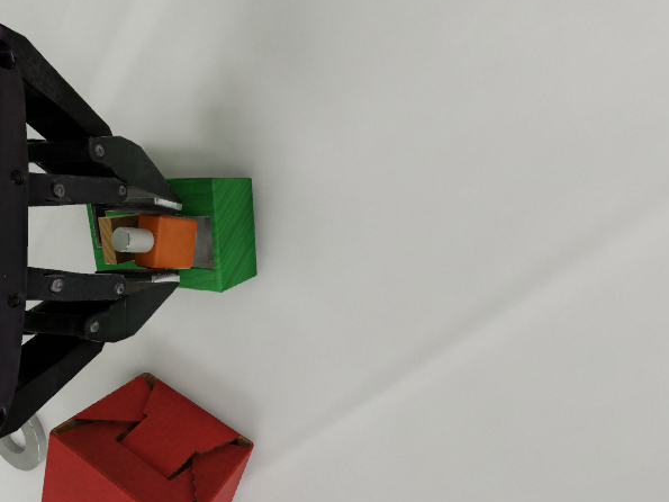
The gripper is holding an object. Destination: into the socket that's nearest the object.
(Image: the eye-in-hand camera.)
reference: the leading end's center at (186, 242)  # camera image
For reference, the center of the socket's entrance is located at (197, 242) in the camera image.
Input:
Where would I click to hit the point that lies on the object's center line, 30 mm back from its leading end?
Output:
(133, 240)

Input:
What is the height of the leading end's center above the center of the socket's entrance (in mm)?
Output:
4 mm

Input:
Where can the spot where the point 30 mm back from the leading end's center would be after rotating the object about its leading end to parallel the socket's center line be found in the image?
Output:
(134, 254)

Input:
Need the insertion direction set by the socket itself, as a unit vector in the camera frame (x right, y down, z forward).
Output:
[0.34, -0.20, 0.92]

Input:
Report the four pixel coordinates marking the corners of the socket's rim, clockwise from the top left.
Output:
(182, 215), (209, 216), (213, 269), (187, 267)

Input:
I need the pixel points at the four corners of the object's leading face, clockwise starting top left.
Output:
(178, 218), (199, 220), (194, 267), (173, 263)

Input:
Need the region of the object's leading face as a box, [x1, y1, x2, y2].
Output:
[173, 218, 199, 267]

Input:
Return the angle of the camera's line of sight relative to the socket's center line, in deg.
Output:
41°

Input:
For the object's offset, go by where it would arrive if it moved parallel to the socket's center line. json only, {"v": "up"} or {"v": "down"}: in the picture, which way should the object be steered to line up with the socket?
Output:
{"v": "down"}

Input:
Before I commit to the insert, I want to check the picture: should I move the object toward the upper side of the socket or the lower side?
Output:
Move it toward the lower side in the picture.

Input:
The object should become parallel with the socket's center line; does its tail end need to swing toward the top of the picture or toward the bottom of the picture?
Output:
Down

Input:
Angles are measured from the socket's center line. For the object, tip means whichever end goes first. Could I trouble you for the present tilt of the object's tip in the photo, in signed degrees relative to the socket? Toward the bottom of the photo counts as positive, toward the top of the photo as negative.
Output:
+12°

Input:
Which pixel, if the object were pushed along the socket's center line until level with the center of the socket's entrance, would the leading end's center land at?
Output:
(191, 241)

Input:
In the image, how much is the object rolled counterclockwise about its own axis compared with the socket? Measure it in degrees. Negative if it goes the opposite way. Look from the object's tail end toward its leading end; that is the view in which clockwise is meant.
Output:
-5

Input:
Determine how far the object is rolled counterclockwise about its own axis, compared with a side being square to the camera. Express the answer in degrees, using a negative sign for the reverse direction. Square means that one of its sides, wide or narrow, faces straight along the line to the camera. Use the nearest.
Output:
-5

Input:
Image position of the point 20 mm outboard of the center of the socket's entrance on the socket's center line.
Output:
(167, 250)

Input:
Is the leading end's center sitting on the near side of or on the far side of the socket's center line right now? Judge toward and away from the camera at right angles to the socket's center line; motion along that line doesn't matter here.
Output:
Far side

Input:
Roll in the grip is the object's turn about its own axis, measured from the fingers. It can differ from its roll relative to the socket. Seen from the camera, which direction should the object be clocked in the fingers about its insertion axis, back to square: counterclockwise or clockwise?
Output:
counterclockwise
